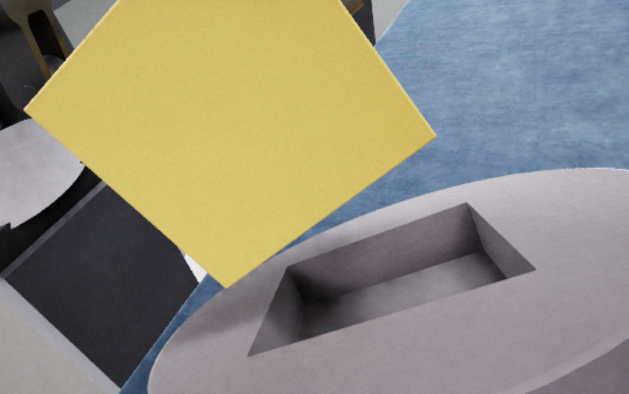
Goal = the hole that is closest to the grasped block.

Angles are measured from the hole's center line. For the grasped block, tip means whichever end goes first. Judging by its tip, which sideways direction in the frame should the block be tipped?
Left
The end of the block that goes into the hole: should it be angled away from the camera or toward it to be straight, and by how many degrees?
Toward the camera, 16.5°
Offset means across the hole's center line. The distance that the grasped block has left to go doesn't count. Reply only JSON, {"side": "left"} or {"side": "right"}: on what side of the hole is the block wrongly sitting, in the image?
{"side": "left"}
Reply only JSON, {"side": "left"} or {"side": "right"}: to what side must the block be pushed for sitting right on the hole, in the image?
{"side": "right"}
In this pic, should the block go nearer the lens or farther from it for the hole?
Nearer
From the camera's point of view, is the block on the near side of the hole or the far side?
The far side.
